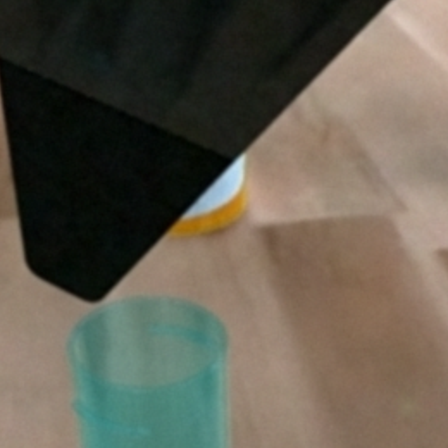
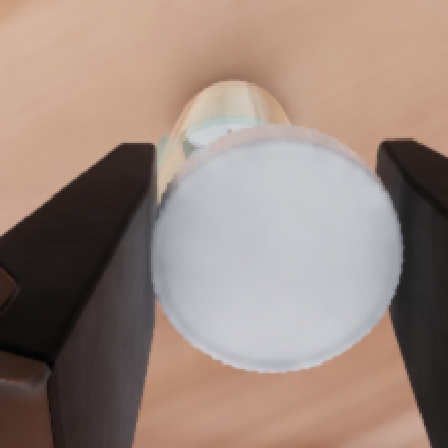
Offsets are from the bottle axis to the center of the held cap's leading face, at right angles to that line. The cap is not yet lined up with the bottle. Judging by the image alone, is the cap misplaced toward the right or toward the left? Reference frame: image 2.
Toward the right
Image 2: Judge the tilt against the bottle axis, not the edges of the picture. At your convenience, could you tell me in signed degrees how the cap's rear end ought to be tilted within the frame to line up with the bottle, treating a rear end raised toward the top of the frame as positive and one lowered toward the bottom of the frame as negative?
+5°
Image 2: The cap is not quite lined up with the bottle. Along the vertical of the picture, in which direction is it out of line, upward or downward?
Upward
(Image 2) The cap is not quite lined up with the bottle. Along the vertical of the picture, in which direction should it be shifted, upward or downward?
Downward
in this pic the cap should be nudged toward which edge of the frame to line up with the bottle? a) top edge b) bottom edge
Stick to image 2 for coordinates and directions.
b
